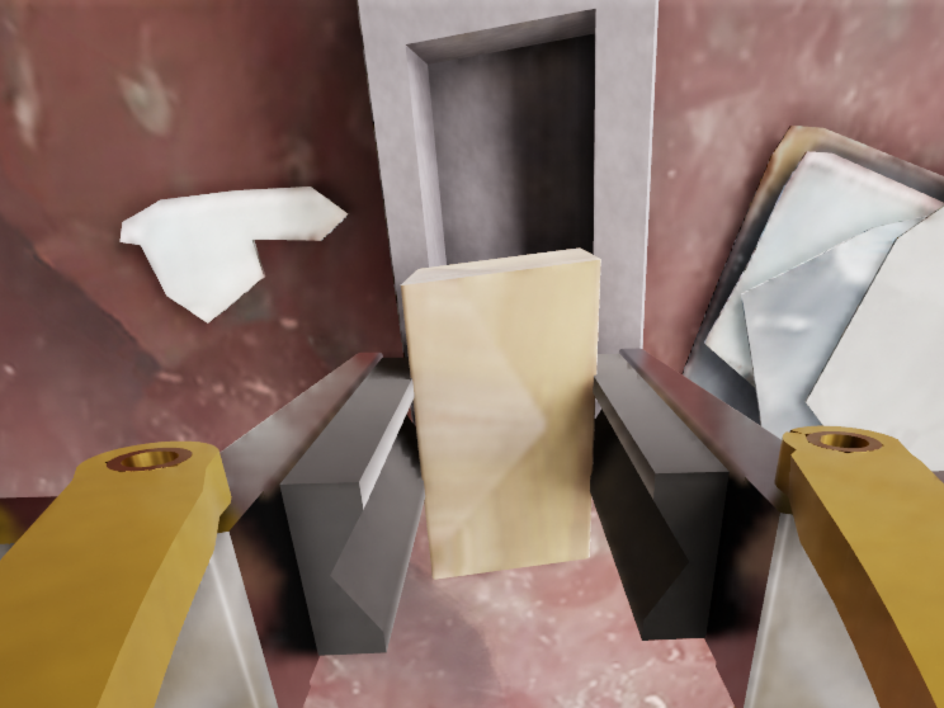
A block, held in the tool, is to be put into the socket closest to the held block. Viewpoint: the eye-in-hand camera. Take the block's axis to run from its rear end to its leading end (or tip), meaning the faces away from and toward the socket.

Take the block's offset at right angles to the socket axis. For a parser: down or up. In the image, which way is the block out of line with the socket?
down
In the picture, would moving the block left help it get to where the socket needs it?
No
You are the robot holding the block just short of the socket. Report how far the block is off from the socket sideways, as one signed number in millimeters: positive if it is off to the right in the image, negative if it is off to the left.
-1.7 mm
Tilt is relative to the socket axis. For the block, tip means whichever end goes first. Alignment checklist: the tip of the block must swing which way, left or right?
right
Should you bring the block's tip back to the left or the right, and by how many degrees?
The right, 8°
